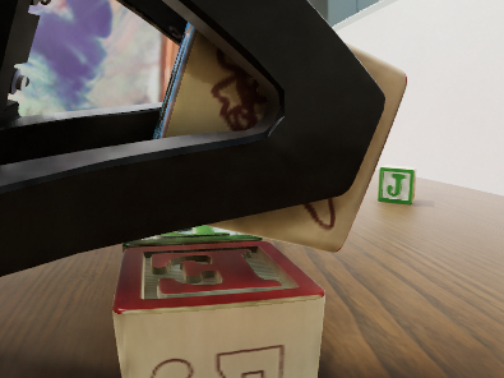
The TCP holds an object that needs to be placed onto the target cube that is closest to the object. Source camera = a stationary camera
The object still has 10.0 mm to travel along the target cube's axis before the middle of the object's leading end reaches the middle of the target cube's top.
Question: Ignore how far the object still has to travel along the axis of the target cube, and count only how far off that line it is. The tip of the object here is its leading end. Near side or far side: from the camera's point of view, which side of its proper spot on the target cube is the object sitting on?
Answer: Far side
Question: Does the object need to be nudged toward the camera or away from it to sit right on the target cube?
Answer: Toward it
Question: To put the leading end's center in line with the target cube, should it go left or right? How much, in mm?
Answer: left, 3.5 mm
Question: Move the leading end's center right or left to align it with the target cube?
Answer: left
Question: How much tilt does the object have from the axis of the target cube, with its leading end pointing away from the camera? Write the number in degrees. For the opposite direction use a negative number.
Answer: 9
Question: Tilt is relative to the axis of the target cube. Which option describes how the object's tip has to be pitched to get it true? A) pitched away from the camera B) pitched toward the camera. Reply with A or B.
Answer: B
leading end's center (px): (229, 201)
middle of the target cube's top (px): (208, 266)
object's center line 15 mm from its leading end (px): (257, 118)
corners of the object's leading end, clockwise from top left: (147, 159), (283, 193), (338, 258), (139, 217)
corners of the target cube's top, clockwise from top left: (122, 245), (269, 238), (333, 293), (108, 312)
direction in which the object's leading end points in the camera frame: [-0.31, 0.89, 0.32]
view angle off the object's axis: 73 degrees
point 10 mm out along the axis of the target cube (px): (208, 207)
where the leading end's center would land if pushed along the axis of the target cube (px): (229, 257)
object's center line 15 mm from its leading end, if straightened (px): (230, 113)
